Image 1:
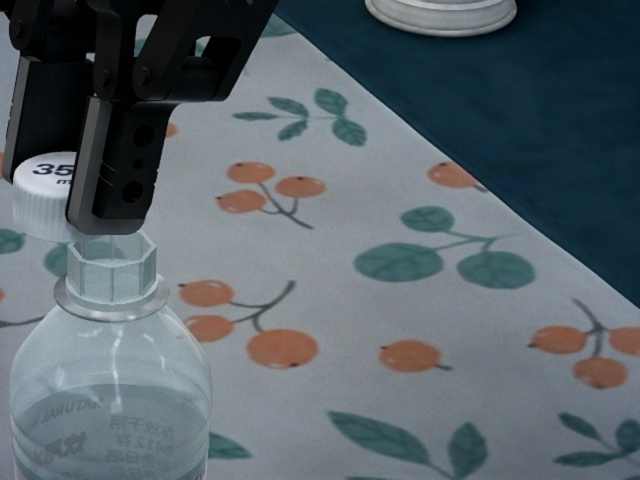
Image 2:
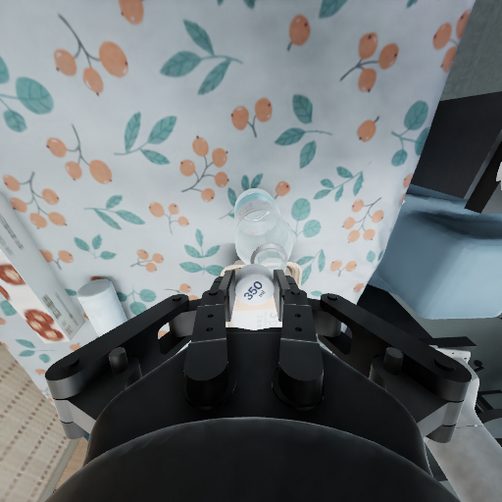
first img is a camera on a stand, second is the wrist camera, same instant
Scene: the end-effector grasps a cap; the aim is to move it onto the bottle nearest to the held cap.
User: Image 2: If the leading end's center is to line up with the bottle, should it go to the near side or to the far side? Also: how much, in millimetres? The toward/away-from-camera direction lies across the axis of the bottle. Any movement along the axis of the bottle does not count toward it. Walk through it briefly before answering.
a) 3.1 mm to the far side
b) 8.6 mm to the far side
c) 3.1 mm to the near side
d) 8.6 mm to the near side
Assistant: Image 2: leading end at [253, 279], bottle at [271, 270]
Image 1: leading end at [66, 219], bottle at [111, 245]
Let g be the gap along the axis, d the offset away from image 2's camera, and s the offset to the right in image 2
s ≈ -15.5 mm
In image 2 it looks 3.4 mm out along the axis: 0.6 g + 0.8 d + 0.06 s = 3.4
In image 1 it looks 7.4 mm out along the axis: 0.87 g - 0.32 d - 0.37 s = 7.4
Solving: g = 3.1 mm, d = 3.1 mm
Answer: c

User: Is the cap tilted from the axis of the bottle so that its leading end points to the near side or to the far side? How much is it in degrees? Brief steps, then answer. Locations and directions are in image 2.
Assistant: If it were straight, the cap would be seen about 38° from end-on
It's seen about 37° from end-on
Its rear end leans 38 - 37 = 1° to the near side, so its leading end points to the far side
Answer: far side, 1 degree
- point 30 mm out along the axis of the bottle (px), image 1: [112, 149]
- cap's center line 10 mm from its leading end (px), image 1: [66, 187]
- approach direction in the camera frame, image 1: [-0.04, 0.87, 0.49]
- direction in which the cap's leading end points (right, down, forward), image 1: [-0.04, 0.89, 0.45]
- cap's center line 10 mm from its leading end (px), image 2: [254, 287]
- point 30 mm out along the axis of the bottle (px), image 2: [279, 295]
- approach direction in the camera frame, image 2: [-0.07, -0.50, 0.87]
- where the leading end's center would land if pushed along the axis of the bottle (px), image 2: [253, 277]
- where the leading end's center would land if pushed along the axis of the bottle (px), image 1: [66, 228]
